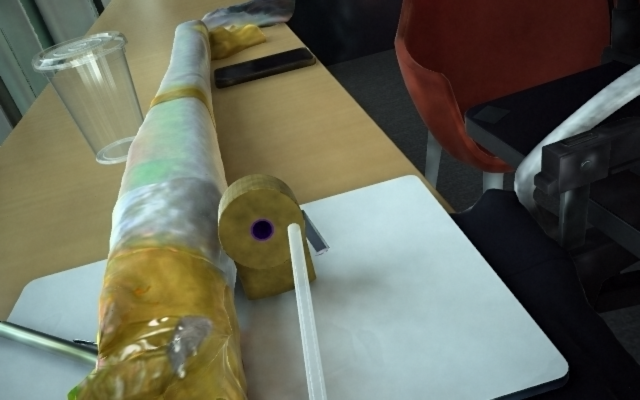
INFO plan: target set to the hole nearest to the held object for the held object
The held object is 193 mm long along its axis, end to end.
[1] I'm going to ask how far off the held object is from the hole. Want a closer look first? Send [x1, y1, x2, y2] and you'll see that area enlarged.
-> [210, 190, 330, 310]
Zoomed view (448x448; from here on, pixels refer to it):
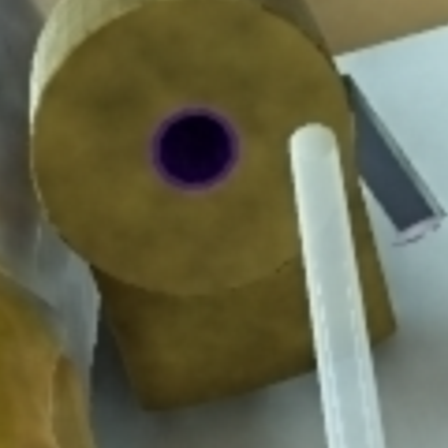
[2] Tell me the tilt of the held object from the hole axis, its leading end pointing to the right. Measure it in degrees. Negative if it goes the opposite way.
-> 6
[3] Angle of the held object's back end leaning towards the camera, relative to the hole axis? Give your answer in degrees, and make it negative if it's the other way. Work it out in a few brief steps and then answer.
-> If it were straight, the held object would be seen about 23° from end-on
It's seen about 40° from end-on
Its back end leans 40 - 23 = 17° further from the camera, so its leading end points nearer to the camera
So: -17
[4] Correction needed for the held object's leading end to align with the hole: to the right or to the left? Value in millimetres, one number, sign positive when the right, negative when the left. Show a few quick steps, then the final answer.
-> Leading end at (313,142), hole at (195,149)
Gap along the axis ≈ 11.0 mm
Pushed straight in, it lands at (302,112)
Its miss has a component of 113.0 px to the right
Scale that way ≈ 7.61 px/mm
Offset = 113.0 / 7.61 = 14.8 mm
So: -14.8
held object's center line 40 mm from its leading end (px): (346,373)
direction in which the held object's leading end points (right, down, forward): [-0.13, -0.59, 0.79]
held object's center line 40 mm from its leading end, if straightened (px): (361,277)
